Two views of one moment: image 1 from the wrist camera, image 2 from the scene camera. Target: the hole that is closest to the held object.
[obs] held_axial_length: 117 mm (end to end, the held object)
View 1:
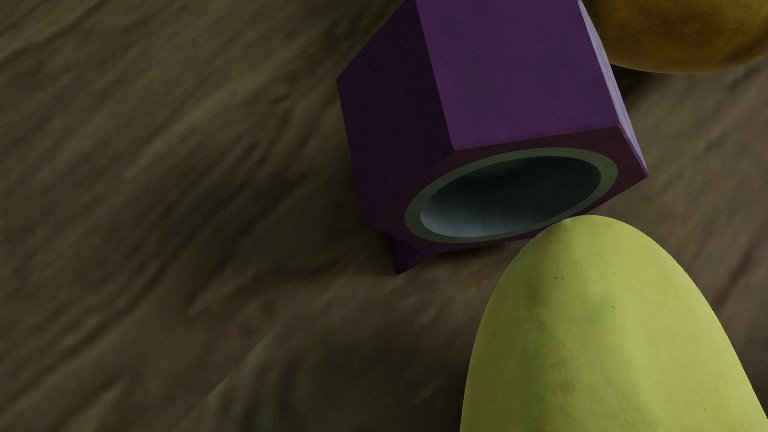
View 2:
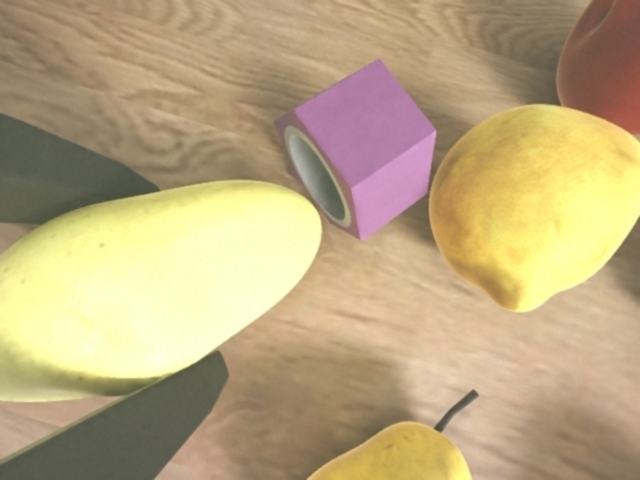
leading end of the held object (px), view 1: (585, 220)
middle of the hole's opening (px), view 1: (509, 199)
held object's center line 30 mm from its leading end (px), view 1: (598, 376)
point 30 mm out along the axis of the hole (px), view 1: (550, 345)
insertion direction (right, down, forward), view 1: [-0.19, -0.90, 0.38]
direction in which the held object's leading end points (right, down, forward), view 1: [0.03, -0.92, 0.40]
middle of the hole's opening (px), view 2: (316, 180)
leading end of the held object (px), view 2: (318, 215)
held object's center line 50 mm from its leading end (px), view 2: (184, 269)
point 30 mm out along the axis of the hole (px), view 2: (250, 223)
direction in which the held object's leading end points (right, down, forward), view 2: [0.91, -0.38, 0.14]
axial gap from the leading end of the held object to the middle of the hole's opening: 8 mm
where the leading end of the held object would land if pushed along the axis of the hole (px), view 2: (336, 203)
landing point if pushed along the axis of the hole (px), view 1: (573, 182)
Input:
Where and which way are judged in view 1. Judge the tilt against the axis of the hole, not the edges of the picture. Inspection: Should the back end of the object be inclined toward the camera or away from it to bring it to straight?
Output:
The back end should be inclined 4° away from the camera.
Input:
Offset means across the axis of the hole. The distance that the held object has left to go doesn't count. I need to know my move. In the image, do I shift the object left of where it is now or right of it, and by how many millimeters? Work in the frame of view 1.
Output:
Left of it, 13 mm
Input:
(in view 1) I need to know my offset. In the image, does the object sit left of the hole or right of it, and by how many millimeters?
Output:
Right of it, 13 mm
